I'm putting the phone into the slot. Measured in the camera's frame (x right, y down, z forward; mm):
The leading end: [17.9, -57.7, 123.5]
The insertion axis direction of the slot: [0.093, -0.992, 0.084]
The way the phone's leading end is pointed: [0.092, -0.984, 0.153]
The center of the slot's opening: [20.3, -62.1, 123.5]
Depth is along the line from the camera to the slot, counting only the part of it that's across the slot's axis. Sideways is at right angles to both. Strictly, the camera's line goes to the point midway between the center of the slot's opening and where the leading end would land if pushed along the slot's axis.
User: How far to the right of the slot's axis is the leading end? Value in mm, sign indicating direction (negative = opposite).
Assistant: -2

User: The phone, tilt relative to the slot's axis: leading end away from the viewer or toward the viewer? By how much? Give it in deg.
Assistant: away, 4°

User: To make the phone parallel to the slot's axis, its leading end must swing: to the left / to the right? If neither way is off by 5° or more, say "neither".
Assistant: neither
